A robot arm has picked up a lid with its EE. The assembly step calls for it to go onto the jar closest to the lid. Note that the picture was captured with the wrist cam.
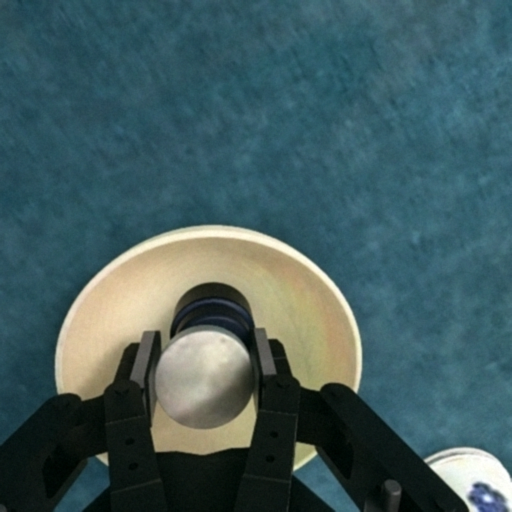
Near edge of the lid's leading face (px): [205, 324]

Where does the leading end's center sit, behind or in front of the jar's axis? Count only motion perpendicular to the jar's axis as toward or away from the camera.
Behind

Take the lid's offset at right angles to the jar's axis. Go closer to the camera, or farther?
Closer.
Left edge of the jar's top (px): [173, 351]
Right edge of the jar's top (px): [252, 350]
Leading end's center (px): [205, 371]
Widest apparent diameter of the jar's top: 77 px
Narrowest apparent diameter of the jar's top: 67 px
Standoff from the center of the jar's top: 7 mm
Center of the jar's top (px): [213, 350]
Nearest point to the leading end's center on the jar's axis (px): [213, 359]
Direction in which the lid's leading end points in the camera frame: [-0.10, -0.05, 0.99]
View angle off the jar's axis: 31°

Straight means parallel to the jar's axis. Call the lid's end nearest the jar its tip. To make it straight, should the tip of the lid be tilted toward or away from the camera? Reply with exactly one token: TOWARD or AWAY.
TOWARD

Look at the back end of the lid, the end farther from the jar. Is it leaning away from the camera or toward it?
Toward it
